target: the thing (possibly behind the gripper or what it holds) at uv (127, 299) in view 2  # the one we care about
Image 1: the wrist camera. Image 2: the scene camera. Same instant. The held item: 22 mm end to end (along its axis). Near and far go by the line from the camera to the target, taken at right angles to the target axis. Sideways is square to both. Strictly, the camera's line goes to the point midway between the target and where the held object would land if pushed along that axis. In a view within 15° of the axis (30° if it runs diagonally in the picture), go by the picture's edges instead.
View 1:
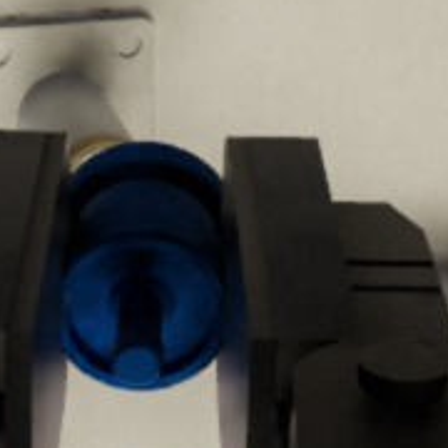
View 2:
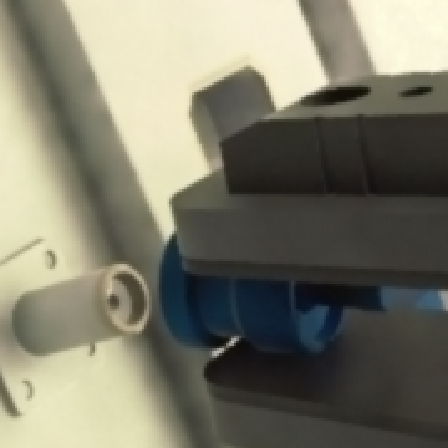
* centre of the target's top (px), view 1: [103, 183]
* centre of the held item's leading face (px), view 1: [146, 216]
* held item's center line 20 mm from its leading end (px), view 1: [140, 350]
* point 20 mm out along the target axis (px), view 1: [163, 292]
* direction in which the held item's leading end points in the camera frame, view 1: [0.06, -0.42, 0.91]
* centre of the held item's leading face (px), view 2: [191, 282]
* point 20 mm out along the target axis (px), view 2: [267, 264]
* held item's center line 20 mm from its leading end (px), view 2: [368, 290]
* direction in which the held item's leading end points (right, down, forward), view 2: [-0.80, -0.05, 0.60]
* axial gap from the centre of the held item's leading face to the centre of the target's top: 12 mm
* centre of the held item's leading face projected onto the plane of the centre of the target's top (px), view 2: [112, 301]
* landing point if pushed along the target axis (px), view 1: [112, 157]

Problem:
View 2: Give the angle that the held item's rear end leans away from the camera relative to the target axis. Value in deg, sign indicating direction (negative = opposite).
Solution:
6

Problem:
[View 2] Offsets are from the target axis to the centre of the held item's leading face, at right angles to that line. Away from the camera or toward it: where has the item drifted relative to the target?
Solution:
Toward it

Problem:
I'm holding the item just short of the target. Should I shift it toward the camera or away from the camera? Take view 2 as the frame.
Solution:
I should shift it away from the camera.

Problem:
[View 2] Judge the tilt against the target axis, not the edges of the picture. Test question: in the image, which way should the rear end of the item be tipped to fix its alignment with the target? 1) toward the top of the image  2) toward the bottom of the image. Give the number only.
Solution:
1

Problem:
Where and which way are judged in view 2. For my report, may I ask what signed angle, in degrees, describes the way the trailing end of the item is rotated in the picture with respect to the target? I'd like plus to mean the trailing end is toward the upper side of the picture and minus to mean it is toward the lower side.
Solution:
-14°
